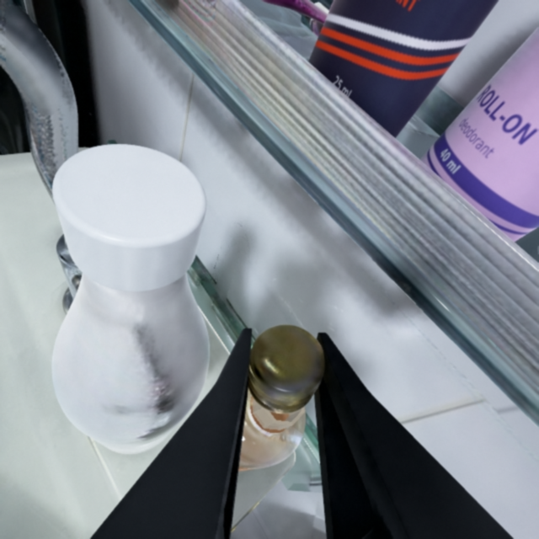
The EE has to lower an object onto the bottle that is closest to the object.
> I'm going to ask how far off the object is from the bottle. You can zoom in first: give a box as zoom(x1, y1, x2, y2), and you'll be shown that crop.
zoom(160, 310, 320, 470)
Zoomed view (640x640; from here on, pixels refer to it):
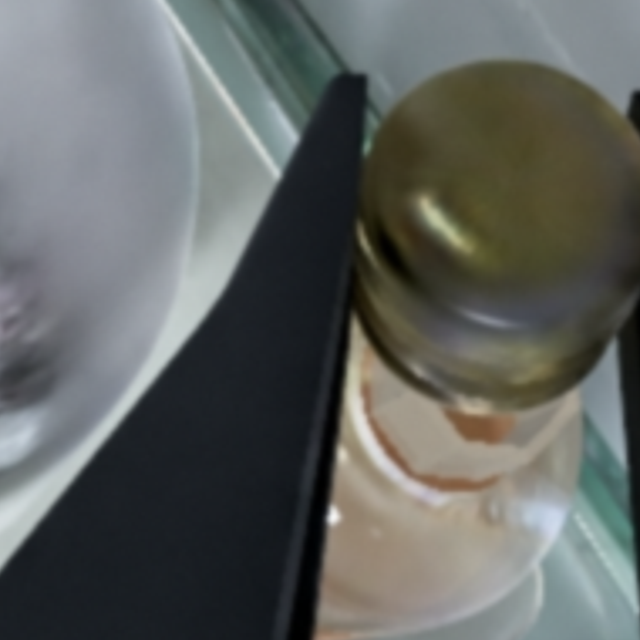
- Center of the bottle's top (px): [495, 358]
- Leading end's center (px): [485, 267]
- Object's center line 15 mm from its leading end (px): [506, 198]
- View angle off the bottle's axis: 26 deg
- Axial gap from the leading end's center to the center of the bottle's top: 21.8 mm
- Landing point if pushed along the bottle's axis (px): [409, 322]

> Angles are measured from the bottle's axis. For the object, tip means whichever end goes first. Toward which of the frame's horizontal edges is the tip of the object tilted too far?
Toward the bottom edge

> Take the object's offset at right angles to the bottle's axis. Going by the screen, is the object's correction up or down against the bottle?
The correction is down on the screen.

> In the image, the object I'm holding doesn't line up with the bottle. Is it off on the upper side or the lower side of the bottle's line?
upper

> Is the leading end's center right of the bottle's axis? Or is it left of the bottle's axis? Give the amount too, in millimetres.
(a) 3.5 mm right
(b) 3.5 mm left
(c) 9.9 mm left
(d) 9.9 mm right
c

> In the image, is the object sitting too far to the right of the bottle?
No

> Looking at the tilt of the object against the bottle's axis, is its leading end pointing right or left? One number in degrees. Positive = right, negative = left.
15

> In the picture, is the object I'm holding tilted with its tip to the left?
No
